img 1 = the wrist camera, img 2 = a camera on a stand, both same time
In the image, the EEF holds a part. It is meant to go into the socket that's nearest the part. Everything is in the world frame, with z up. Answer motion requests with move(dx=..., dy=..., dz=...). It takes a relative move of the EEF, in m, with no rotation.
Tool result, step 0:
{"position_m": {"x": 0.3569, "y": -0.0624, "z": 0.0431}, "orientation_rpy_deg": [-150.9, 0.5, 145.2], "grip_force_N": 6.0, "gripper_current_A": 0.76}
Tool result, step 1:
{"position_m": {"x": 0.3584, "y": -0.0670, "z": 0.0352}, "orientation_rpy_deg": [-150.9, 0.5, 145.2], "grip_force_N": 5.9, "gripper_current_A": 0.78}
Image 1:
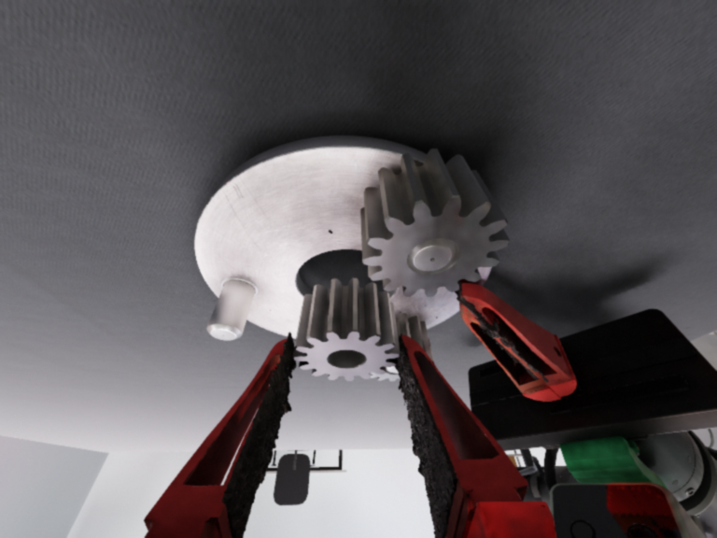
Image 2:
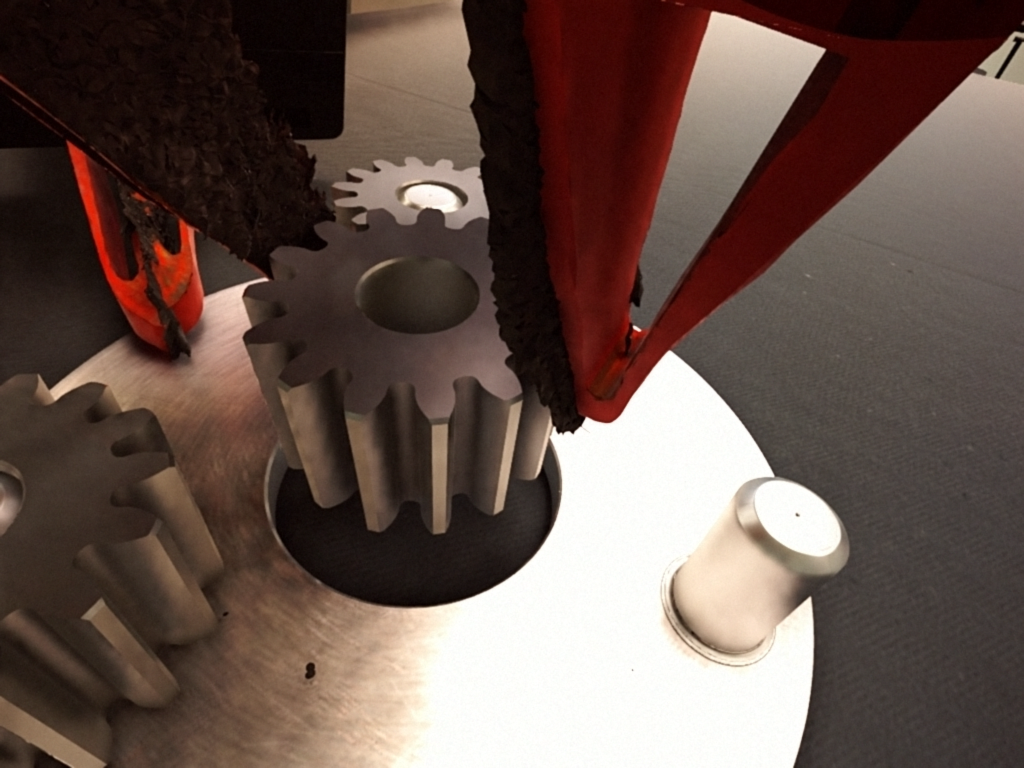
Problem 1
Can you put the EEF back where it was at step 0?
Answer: move(dx=-0.0015, dy=0.0046, dz=0.0079)
